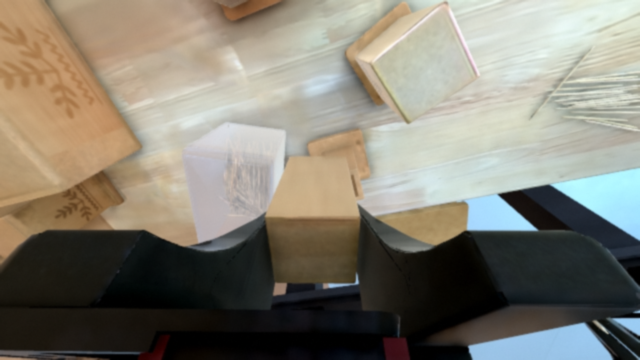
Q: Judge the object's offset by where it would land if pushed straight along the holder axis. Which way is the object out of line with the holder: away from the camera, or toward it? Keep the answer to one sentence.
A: It is out of line toward the camera.

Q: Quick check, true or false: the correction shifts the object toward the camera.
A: False

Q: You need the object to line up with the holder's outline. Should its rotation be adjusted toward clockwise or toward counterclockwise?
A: It should be adjusted toward counterclockwise.

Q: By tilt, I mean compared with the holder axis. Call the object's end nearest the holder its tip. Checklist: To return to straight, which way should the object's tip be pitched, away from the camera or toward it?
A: The tip should be pitched 5° toward the camera.

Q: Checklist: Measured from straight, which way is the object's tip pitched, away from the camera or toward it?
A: The tip is pitched 5° away from the camera.

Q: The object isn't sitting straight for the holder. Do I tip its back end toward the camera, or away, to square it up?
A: Away

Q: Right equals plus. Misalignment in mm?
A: -20 mm

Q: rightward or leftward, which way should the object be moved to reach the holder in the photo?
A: rightward

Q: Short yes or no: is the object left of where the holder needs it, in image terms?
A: Yes
